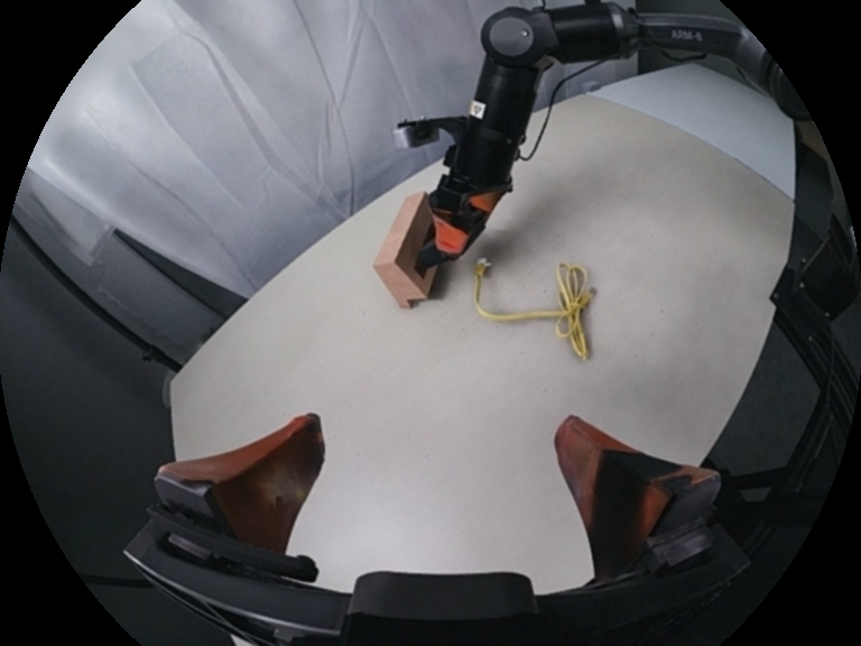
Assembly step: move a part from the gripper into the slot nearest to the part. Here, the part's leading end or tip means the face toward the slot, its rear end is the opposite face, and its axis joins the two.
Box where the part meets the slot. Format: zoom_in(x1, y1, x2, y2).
zoom_in(380, 170, 500, 290)
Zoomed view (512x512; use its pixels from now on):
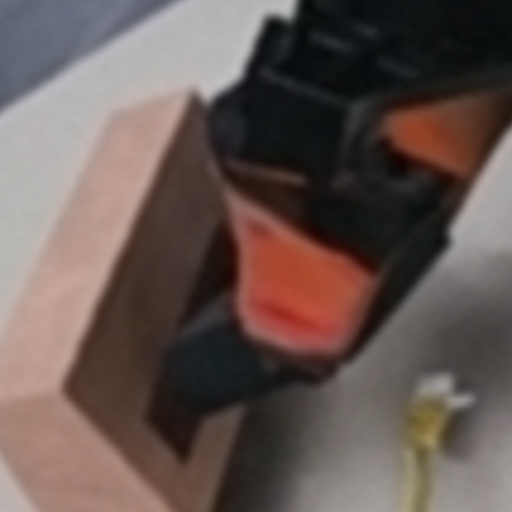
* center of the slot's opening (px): (204, 336)
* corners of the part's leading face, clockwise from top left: (158, 350), (283, 237), (319, 296), (202, 419)
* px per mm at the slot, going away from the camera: 1.8
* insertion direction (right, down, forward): [-0.83, 0.02, 0.56]
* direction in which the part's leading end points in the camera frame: [-0.73, 0.16, 0.67]
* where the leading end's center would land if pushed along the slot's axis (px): (202, 329)

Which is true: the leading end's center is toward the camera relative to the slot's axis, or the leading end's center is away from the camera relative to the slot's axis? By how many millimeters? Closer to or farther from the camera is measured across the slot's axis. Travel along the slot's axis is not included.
Can't tell exactly from this view: somewhere between 3.0 mm toward and 8.0 mm away. I'd look again from closer, or from another side.

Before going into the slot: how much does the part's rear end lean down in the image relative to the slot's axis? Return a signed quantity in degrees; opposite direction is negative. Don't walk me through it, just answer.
-10

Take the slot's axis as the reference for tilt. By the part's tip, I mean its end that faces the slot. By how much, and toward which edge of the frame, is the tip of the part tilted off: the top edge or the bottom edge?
10° toward the bottom edge

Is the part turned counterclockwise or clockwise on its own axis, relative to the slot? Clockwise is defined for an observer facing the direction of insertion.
clockwise

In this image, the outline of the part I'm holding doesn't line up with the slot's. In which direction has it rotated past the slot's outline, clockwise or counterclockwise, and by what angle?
Clockwise, 22°.

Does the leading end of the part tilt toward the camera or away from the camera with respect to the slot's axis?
away

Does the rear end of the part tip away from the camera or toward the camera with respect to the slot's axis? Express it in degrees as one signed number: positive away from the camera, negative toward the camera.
-5
